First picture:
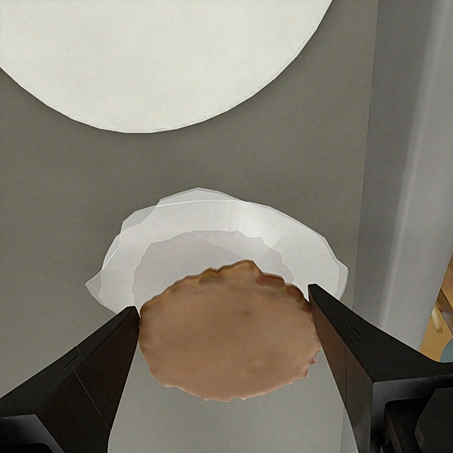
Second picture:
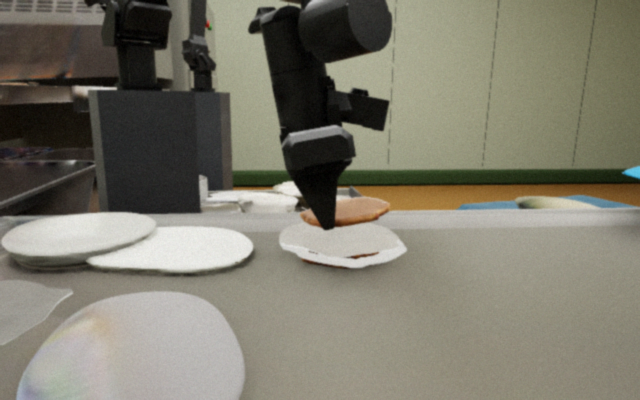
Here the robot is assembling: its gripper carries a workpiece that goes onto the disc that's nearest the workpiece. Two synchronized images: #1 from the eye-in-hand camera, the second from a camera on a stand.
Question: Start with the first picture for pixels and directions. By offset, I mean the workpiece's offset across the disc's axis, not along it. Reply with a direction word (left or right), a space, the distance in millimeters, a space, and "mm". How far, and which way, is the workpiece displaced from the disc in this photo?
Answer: right 6 mm
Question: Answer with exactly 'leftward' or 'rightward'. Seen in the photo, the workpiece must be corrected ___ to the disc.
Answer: leftward
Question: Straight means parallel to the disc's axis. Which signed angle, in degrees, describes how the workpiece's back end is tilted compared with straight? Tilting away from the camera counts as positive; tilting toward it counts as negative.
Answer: -10°
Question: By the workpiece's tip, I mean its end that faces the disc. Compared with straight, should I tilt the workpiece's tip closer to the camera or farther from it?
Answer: Closer to the camera.
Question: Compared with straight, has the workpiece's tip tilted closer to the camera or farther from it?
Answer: Farther from the camera.
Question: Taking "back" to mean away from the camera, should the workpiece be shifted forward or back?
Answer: forward
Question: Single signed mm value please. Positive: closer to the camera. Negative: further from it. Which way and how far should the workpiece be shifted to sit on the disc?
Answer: 5
